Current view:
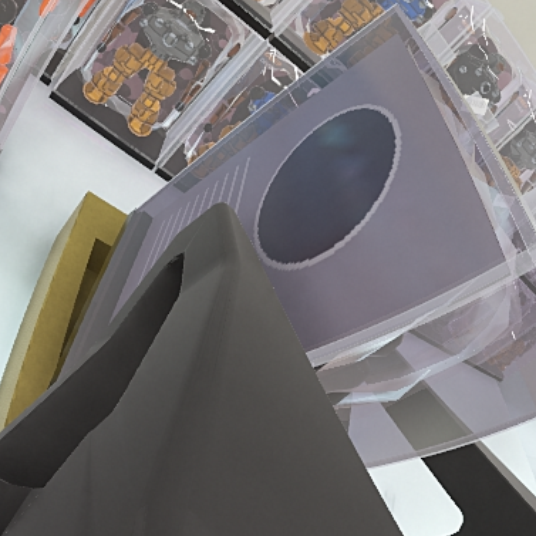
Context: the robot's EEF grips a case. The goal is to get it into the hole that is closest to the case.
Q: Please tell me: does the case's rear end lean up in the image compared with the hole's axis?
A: No
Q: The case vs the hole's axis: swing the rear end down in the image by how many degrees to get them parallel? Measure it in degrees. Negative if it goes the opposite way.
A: -9.1
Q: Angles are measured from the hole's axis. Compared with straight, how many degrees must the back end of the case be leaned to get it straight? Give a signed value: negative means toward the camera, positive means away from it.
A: +5.3°
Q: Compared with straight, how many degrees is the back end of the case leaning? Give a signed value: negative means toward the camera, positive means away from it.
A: -5.3°
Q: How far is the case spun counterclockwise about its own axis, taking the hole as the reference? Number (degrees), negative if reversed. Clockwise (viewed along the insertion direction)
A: -5.2
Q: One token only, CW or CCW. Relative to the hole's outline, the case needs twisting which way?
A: CCW
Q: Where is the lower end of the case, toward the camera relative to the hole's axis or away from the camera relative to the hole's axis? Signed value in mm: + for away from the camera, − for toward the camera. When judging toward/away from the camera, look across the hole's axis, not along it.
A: -0.5
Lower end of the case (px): (143, 343)
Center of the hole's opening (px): (130, 354)
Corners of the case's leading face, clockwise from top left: (128, 214), (218, 282), (171, 489), (31, 428)
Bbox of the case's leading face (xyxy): [31, 214, 218, 489]
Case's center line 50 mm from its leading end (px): (253, 292)
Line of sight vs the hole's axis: 38.7°
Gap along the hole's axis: 9.5 mm
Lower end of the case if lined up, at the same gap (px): (144, 343)
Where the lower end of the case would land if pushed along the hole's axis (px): (129, 354)
